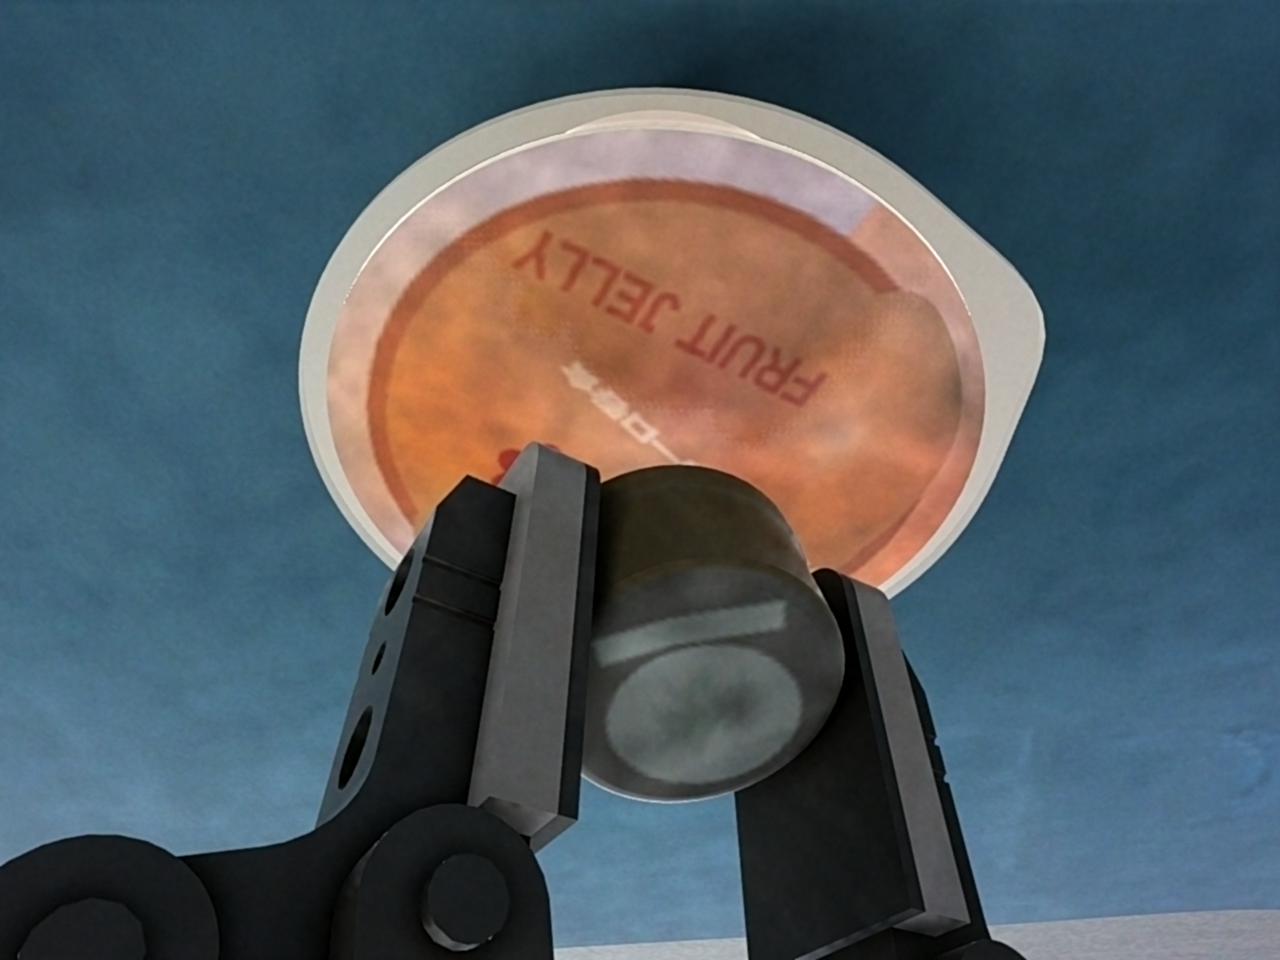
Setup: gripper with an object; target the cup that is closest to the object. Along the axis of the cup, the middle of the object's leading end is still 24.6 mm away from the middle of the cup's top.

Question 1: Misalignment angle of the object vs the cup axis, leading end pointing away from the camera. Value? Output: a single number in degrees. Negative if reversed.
13
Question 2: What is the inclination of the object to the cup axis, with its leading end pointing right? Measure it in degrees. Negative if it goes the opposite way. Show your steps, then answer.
Leading end at x=663, y=586
10 mm back along its center line: x=680, y=644
If it were straight, that would be at x=662, y=660
The difference has a component of 18.5 px right
At about 9.86 px/mm, that's 18.5 / 9.86 = 1.9 mm
Its tail end leans asin(1.9 / 10) = 11° that way, so its leading end points left
=> -11
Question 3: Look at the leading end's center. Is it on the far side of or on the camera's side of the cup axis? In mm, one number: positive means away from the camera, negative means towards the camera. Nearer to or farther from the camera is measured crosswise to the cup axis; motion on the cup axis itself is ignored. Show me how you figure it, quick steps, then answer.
Leading end at x=663, y=586, cup at x=664, y=448
Gap along the axis ≈ 24.6 mm
Pushed straight on, it lands at x=665, y=446
Its miss has a component of 1.7 px towards the camera
Scale that way ≈ 5.9 px/mm
Offset = 1.7 / 5.9 = 0.3 mm
=> -0.3
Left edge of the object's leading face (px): x=523, y=599
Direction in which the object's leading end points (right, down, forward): [-0.16, -0.47, 0.87]
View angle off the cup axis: 39°
